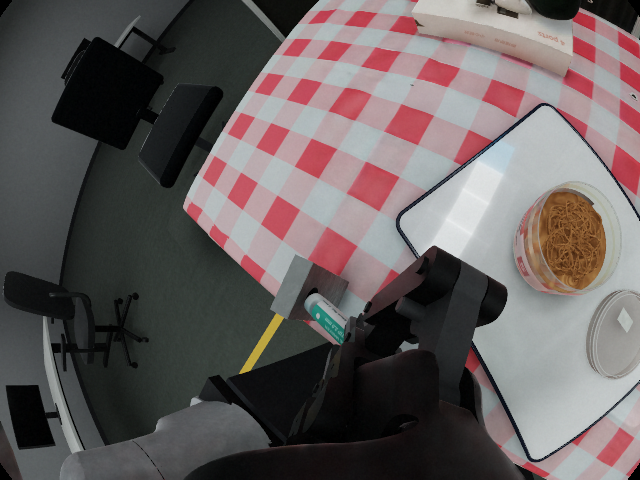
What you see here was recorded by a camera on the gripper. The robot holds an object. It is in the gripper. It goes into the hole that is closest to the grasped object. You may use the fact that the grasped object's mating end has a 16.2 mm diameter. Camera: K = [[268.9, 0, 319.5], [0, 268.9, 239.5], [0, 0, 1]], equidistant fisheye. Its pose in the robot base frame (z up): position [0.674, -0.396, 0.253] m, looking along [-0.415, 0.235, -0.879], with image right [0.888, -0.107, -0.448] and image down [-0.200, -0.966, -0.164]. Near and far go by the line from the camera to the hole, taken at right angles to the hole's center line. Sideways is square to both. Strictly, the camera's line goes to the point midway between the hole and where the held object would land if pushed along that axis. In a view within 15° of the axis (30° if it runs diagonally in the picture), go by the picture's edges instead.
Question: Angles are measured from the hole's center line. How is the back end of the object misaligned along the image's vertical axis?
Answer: Tilted down

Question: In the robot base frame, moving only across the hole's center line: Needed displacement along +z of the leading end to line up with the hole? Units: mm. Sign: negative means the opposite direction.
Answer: -8.1

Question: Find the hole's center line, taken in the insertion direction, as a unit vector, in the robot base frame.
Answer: [-0.86, 0.51, 0.00]

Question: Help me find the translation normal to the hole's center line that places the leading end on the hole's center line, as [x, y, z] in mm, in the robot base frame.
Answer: [0.2, 0.3, -8.1]

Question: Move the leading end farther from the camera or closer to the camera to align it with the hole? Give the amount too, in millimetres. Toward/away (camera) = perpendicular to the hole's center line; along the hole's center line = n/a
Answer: Farther, 7.7 mm

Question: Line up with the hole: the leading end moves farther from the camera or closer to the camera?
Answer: Farther

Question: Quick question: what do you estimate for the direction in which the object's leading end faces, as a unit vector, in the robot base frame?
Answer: [-0.74, 0.57, -0.36]

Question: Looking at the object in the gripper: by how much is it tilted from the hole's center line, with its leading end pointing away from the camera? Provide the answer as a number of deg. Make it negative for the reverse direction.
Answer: +18.8

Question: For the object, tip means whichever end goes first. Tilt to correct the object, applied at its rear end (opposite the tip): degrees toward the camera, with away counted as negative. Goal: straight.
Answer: -18.8°

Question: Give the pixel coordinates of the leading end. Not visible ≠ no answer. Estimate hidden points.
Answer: (312, 301)

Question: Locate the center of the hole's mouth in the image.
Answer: (311, 297)

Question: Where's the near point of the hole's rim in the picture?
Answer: (307, 295)

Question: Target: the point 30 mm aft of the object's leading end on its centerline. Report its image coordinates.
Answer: (336, 324)

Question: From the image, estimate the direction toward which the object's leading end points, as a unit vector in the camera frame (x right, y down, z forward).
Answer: [-0.56, -0.35, 0.75]

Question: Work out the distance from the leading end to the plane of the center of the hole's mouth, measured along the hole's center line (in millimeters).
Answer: 5.6 mm

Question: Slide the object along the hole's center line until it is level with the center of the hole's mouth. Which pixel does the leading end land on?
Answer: (306, 298)

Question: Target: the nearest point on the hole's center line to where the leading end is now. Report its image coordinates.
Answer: (317, 300)

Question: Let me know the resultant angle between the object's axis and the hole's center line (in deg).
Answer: 22.1 degrees
